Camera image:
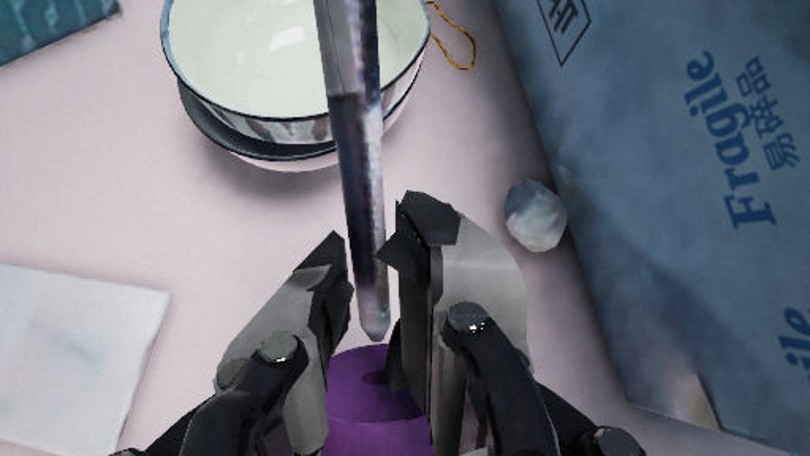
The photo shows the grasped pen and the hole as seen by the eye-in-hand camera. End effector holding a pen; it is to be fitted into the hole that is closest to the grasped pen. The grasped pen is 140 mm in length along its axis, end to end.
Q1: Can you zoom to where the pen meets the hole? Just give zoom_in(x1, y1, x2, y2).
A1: zoom_in(260, 240, 440, 420)
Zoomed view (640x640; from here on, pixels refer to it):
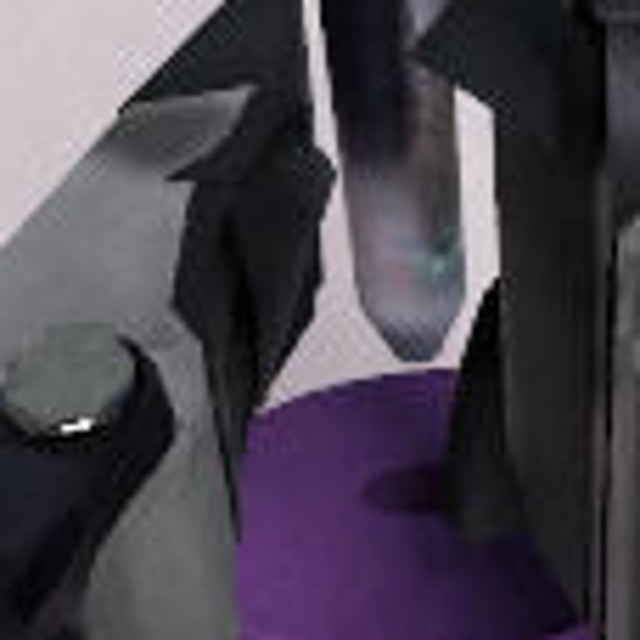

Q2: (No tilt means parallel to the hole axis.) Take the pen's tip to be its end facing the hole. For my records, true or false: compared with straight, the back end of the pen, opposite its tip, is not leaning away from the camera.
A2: True

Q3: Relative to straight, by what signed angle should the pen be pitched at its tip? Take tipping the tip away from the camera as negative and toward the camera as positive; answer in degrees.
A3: +30°

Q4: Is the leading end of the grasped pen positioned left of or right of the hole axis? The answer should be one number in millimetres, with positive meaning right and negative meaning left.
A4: -0.5

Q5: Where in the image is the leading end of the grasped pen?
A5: [418, 352]

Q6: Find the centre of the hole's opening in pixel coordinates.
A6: [431, 488]

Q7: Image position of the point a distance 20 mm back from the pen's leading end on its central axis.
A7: [405, 228]

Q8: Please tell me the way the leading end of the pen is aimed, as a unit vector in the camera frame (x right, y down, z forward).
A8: [0.02, 0.73, 0.68]

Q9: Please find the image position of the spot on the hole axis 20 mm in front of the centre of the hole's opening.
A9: [420, 307]

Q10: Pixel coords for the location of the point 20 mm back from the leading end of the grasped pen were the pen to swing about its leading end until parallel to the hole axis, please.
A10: [406, 164]

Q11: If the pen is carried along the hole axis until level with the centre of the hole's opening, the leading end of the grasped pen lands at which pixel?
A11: [426, 486]

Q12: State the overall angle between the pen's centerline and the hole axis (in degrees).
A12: 30 deg
